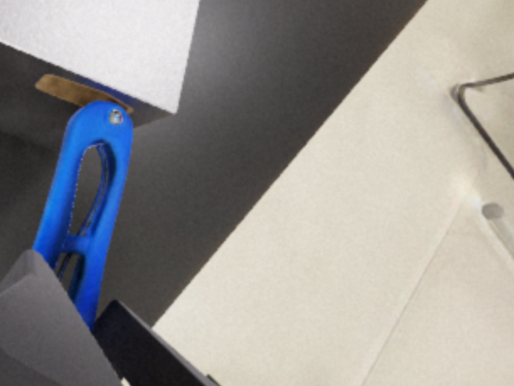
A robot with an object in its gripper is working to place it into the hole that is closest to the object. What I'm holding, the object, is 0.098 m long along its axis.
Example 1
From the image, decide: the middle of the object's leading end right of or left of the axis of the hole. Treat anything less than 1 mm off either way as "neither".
Right

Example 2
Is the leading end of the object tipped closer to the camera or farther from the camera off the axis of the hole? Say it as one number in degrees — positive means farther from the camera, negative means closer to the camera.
-1.5

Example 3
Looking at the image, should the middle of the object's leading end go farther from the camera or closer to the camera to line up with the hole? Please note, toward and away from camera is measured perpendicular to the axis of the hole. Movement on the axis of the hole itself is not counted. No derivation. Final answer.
Farther

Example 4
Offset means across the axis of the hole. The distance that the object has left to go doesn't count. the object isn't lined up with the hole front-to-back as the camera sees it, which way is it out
forward, toward the camera

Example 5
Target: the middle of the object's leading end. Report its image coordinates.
(108, 104)

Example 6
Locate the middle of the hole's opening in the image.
(85, 97)

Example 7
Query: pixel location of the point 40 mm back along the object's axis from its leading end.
(69, 254)

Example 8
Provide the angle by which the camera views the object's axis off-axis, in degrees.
72.0°

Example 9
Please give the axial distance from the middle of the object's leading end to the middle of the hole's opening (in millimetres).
1.3 mm

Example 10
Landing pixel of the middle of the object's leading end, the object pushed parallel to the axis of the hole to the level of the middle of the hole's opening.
(109, 100)

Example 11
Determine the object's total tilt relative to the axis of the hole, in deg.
1.5°

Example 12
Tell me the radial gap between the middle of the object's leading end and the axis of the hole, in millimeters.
7.2 mm
